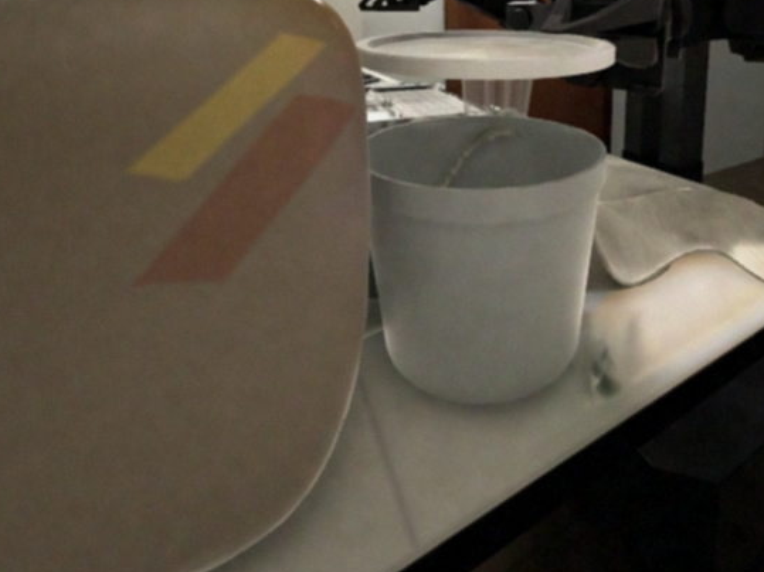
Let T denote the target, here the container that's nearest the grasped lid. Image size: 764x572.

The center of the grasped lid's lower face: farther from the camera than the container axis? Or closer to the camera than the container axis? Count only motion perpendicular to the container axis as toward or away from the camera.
farther
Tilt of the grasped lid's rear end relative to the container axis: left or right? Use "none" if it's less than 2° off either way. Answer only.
none
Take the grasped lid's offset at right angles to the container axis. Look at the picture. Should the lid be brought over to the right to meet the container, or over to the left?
left
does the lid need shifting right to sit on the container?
no
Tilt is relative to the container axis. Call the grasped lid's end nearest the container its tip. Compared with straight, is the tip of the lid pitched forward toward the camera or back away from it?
The tip is pitched back away from the camera.
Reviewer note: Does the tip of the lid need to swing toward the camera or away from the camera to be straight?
The tip needs to swing 4° toward the camera.
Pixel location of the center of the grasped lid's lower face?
(484, 54)
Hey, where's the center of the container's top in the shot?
(480, 142)
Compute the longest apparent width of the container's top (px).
253 px
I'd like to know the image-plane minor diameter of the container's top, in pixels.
75 px
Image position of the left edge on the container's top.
(358, 143)
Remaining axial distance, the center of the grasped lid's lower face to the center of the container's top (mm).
39.8 mm
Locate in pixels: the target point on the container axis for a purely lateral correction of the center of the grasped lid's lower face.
(479, 56)
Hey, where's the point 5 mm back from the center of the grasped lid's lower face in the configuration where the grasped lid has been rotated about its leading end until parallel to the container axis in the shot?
(484, 44)
